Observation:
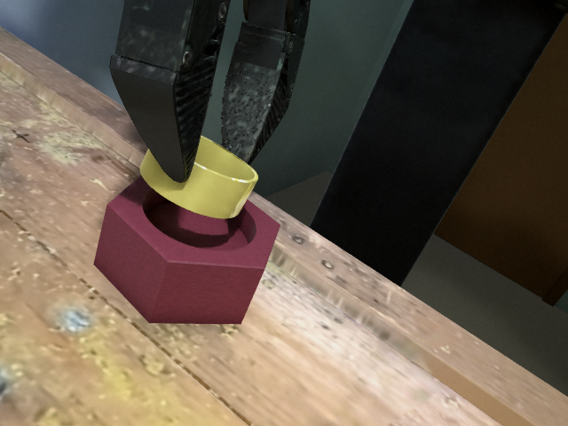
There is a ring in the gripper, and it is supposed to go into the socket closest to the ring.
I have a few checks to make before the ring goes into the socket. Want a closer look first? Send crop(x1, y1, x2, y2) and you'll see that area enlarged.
crop(30, 70, 300, 340)
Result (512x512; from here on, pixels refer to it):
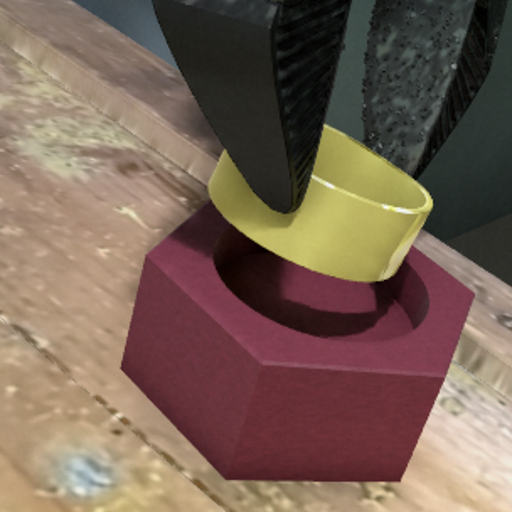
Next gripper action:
Swing the ring's tail end 9 deg left and 8 deg towards the camera, pivoting on its lower end. Move the ring 8.4 mm right and 2.5 mm towards the camera. Then slide it straight in.
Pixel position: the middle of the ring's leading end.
(305, 226)
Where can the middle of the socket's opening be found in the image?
(325, 274)
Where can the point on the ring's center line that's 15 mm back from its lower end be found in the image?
(331, 176)
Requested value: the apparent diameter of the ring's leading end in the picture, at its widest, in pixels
208
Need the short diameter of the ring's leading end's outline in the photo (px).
72
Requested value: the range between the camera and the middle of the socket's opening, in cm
24.2 cm
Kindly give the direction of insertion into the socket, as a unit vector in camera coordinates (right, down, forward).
[-0.35, 0.82, 0.45]
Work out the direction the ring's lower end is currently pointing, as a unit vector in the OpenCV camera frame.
[-0.49, 0.82, 0.30]
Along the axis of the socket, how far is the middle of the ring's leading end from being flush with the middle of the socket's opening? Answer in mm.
10.1 mm
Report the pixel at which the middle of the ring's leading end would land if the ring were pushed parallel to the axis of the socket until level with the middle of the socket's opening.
(295, 259)
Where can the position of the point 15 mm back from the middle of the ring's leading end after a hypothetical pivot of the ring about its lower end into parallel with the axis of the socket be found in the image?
(321, 175)
